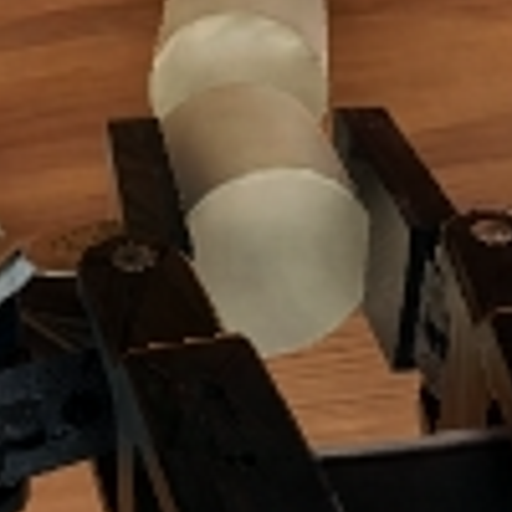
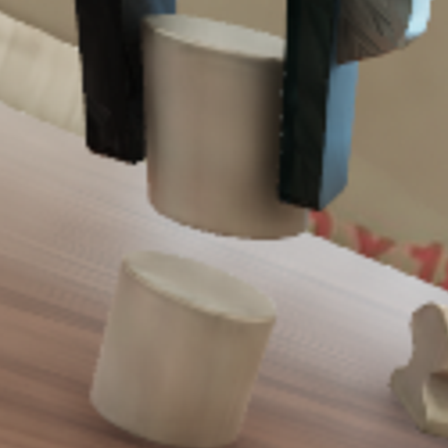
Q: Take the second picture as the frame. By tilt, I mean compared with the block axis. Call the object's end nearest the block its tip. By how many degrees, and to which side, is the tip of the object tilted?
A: 13° to the right
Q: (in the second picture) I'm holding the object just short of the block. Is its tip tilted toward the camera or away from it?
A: Away from the camera.
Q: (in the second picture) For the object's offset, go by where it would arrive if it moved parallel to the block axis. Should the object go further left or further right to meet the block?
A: left
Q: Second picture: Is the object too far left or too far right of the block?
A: right
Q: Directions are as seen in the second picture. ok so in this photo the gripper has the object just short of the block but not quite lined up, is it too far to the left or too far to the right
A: too far to the right
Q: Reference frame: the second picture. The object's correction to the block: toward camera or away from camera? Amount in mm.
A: Toward camera, 5.1 mm.
